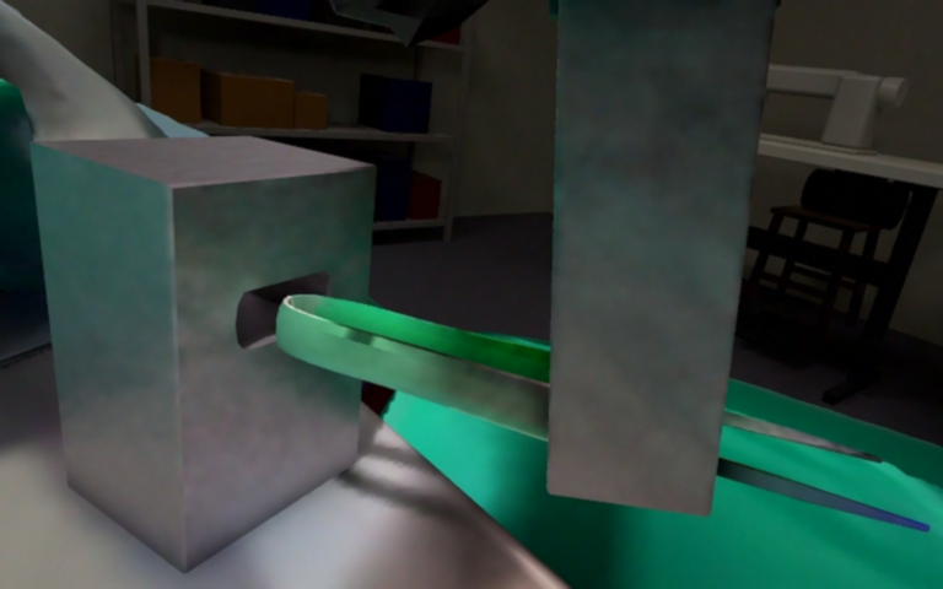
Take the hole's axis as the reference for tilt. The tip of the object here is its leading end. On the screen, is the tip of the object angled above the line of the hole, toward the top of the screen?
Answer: No

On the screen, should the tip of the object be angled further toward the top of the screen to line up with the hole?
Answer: Yes

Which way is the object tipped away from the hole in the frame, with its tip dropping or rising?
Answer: dropping

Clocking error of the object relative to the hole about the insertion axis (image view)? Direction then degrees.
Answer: CW 8 deg

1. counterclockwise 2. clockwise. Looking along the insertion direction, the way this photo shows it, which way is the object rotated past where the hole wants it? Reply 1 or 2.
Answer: 2

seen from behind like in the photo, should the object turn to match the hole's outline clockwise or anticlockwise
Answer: anticlockwise

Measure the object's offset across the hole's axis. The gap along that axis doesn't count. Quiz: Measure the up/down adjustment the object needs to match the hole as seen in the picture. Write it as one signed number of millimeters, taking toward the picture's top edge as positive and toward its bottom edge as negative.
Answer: +1.7 mm

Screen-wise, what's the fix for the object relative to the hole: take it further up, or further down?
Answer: Take it further up on the screen.

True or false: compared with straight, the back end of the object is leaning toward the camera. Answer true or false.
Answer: false

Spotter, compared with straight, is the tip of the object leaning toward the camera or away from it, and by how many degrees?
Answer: Toward the camera, 13°

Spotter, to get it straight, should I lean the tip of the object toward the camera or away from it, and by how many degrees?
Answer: Away from the camera, 13°

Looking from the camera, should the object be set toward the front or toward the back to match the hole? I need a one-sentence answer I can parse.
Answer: It should be set toward the back.

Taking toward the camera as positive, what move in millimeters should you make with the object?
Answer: -3.1 mm

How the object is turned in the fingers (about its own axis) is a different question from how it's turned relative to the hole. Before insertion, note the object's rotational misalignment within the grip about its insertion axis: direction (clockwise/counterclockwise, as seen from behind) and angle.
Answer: Clockwise, 7°
